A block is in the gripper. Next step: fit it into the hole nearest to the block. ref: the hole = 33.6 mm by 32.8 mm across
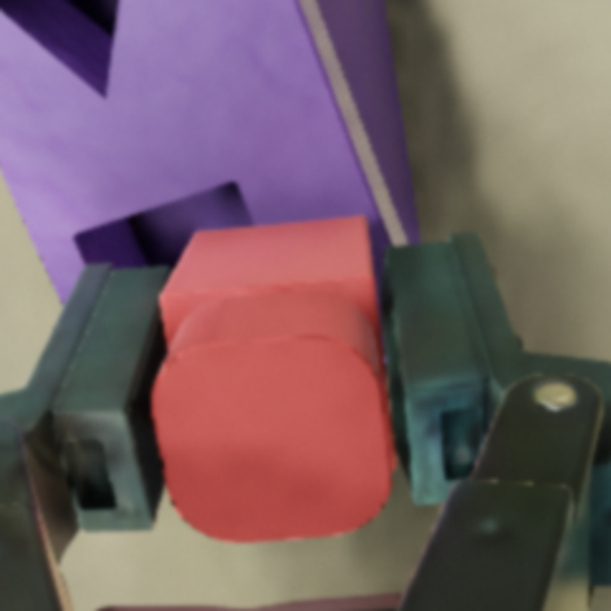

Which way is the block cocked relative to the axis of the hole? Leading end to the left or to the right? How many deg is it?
Right, 2°

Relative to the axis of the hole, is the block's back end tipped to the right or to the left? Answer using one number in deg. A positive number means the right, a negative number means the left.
-2

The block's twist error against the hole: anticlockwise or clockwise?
The twist error is clockwise.

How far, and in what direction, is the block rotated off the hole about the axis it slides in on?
14 degrees clockwise

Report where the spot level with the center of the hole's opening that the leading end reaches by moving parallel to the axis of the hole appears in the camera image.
[290, 300]

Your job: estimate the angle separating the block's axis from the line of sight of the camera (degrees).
18°

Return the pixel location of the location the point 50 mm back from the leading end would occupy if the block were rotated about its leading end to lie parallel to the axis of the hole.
[281, 458]

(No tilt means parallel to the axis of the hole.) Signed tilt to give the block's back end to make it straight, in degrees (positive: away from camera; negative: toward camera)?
+7°

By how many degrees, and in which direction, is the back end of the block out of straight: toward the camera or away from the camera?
7°, toward the camera

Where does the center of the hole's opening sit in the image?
[187, 288]

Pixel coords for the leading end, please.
[290, 307]

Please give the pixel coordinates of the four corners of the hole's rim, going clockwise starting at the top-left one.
[71, 234], [235, 179], [303, 338], [144, 387]

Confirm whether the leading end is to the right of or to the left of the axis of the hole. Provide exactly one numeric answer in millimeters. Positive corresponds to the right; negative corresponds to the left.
19

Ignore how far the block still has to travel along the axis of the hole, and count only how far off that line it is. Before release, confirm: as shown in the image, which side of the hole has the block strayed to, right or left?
Right

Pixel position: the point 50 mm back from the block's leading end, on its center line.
[275, 418]

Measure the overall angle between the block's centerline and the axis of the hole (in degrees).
7°
